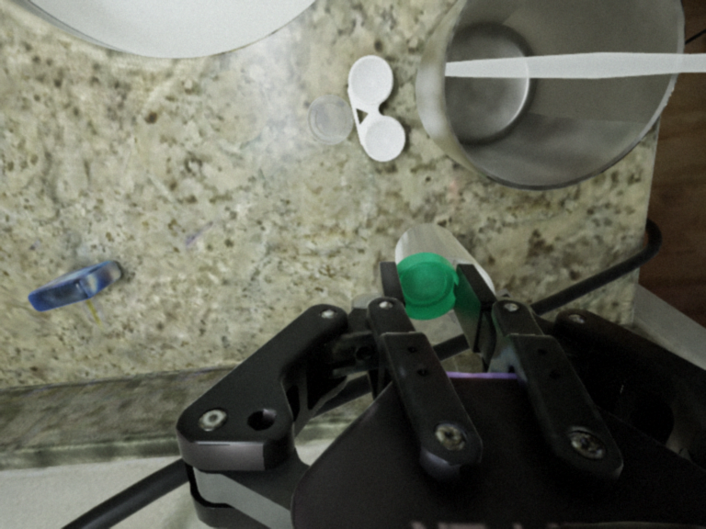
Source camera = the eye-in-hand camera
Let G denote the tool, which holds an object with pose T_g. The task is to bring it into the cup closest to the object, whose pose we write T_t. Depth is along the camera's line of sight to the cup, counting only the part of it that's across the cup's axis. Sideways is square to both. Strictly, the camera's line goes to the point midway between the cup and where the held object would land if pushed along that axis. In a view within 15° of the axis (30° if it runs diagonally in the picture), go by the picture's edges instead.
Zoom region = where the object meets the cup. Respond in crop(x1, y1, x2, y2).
crop(280, 70, 620, 410)
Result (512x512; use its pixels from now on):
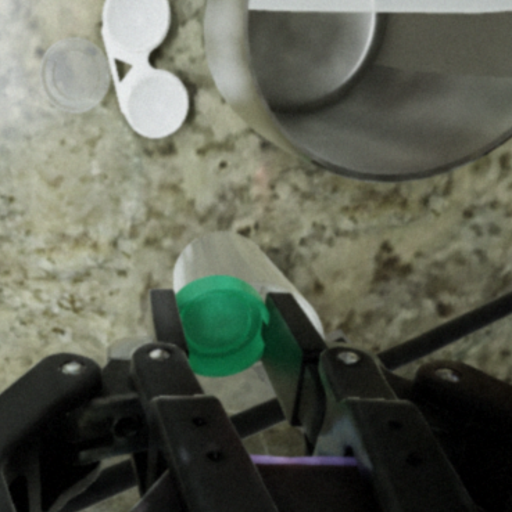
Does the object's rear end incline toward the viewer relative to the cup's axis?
No
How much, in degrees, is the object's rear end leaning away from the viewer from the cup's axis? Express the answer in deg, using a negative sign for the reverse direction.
6
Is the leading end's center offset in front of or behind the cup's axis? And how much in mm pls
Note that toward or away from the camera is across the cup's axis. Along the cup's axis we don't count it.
In front, 28.0 mm
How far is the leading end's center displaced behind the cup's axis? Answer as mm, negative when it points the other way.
-28.0
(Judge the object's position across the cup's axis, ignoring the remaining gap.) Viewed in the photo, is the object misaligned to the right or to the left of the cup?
Left
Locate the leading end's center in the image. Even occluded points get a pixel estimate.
(214, 318)
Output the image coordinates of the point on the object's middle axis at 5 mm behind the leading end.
(217, 327)
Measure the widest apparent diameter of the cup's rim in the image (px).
144 px
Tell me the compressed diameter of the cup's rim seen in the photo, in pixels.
123 px
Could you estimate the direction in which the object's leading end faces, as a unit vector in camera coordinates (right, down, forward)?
[0.02, -0.47, 0.88]
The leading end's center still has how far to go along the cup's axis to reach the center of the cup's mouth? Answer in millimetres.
23.9 mm
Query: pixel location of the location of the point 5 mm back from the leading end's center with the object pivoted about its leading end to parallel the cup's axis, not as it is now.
(216, 325)
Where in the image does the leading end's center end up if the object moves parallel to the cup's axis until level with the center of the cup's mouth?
(205, 288)
